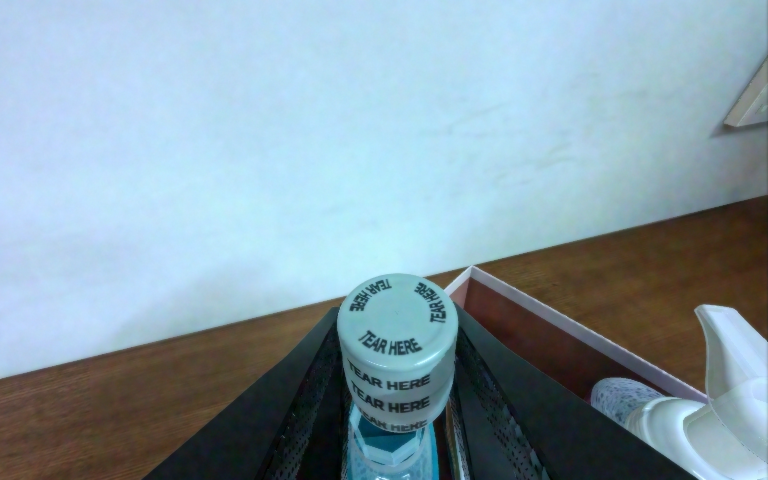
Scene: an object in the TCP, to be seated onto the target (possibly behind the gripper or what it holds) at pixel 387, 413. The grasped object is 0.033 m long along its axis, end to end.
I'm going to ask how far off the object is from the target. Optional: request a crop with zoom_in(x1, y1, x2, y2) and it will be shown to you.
zoom_in(280, 220, 540, 480)
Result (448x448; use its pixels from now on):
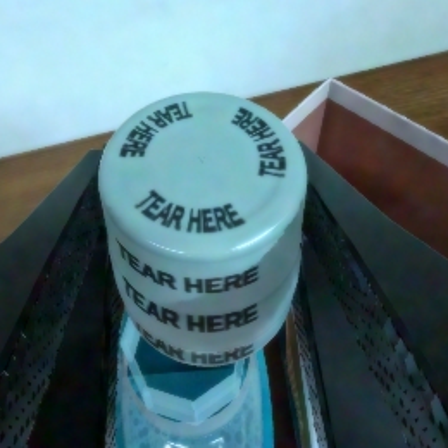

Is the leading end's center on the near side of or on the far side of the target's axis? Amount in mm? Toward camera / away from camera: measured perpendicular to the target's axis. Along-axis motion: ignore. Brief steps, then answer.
Leading end at [206, 273], target at [185, 332]
Gap along the axis ≈ 18.4 mm
Pushed straight on, it lands at [207, 313]
Its miss has a component of 17.5 px to the far side
Scale that way ≈ 5.23 px/mm
Offset = 17.5 / 5.23 = 3.3 mm
=> 3.3 mm to the far side

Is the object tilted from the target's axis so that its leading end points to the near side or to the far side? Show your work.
If it were straight, the object would be seen about 24° from end-on
It's seen about 28° from end-on
Its rear end leans 28 - 24 = 4° to the far side, so its leading end points to the near side
=> near side
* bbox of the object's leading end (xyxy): [121, 200, 292, 369]
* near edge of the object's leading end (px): [215, 369]
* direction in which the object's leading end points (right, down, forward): [0.06, 0.81, 0.59]
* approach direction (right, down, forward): [0.05, 0.76, 0.64]
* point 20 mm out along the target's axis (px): [180, 290]
